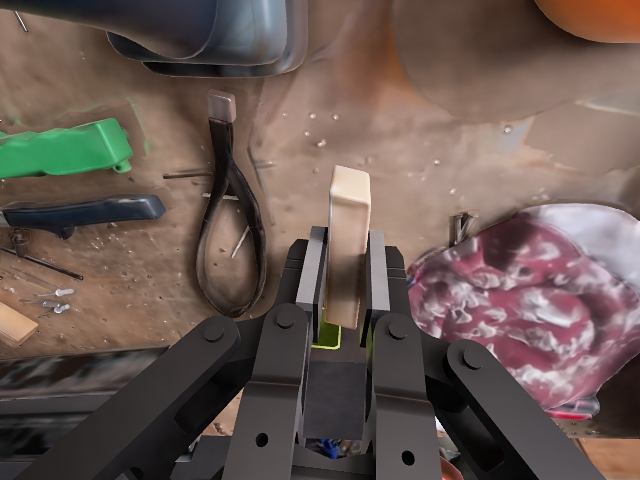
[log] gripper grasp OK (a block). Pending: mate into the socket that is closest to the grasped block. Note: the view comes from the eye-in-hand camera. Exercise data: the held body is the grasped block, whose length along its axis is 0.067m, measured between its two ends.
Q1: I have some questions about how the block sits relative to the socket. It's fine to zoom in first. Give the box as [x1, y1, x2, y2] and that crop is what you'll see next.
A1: [240, 180, 490, 430]
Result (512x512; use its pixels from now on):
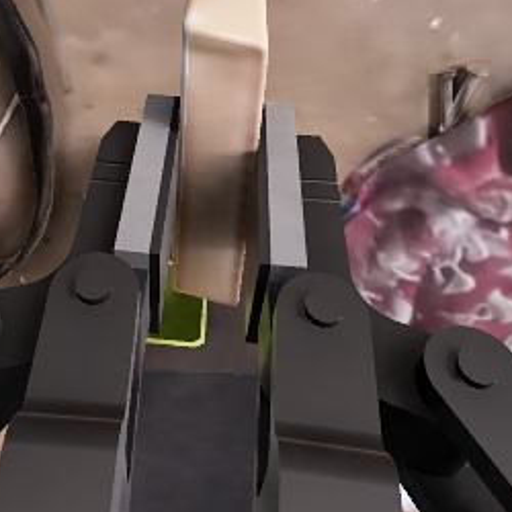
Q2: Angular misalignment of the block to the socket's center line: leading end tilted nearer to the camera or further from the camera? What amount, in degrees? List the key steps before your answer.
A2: If it were straight, the block would be seen about 48° from end-on
It's seen about 38° from end-on
Its tail end leans 48 - 38 = 10° nearer to the camera, so its leading end points further from the camera
Answer: 10° further
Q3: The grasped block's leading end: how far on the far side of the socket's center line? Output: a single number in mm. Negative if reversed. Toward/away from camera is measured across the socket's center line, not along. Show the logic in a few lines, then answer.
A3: Leading end at (207, 268), socket at (161, 298)
Gap along the axis ≈ 11.2 mm
Pushed straight in, it lands at (211, 305)
Its miss has a component of 13.9 px nearer to the camera
Scale that way ≈ 3.09 px/mm
Offset = 13.9 / 3.09 = 4.5 mm
Answer: -4.5
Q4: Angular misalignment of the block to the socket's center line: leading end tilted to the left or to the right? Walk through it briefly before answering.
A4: Leading end at (207, 268)
50 mm back along its center line: (226, 87)
If it were straight, that would be at (185, 63)
The difference has a component of 34.6 px to the right
At about 5.55 px/mm, that's 34.6 / 5.55 = 6.2 mm
Its tail end leans asin(6.2 / 50) = 7° that way, so its leading end points to the left
Answer: Left
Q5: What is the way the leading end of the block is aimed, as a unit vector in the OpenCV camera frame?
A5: [-0.02, 0.77, 0.64]
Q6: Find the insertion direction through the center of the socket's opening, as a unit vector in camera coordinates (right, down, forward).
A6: [0.12, 0.87, 0.48]
